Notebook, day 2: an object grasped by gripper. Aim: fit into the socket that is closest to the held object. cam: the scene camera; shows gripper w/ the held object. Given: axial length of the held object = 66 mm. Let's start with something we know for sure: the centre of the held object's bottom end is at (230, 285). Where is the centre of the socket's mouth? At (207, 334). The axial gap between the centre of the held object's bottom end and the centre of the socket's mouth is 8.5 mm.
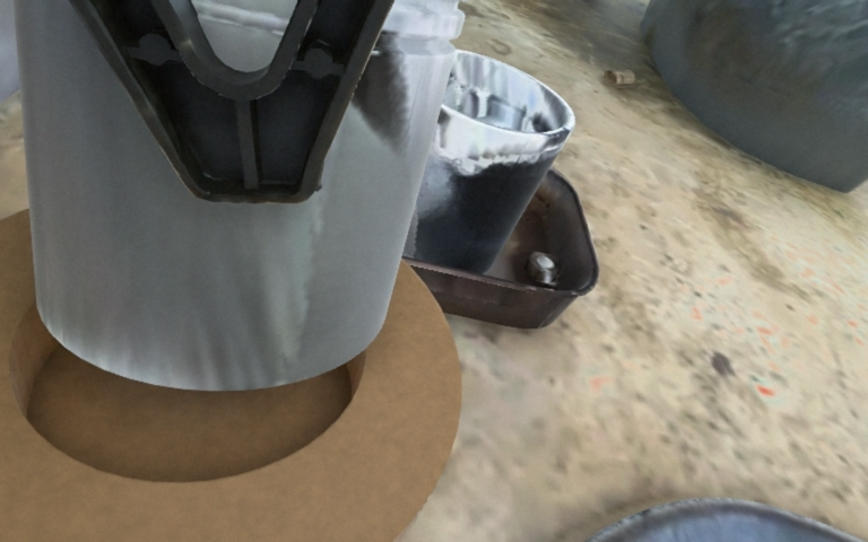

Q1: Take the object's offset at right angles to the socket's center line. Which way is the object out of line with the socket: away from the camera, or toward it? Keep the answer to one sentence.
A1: It is out of line away from the camera.
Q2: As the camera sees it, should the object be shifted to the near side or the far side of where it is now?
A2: the near side
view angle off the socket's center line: 40.3°
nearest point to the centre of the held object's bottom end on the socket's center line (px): (208, 304)
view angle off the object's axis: 57.4°
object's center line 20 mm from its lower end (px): (236, 187)
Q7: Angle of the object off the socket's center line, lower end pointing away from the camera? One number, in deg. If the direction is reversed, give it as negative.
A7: -12.3
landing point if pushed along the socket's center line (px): (228, 316)
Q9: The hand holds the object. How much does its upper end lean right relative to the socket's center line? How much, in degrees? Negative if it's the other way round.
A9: 0.6
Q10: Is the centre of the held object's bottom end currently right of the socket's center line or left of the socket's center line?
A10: right
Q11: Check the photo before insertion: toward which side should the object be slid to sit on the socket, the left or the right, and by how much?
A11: The left, 4 mm
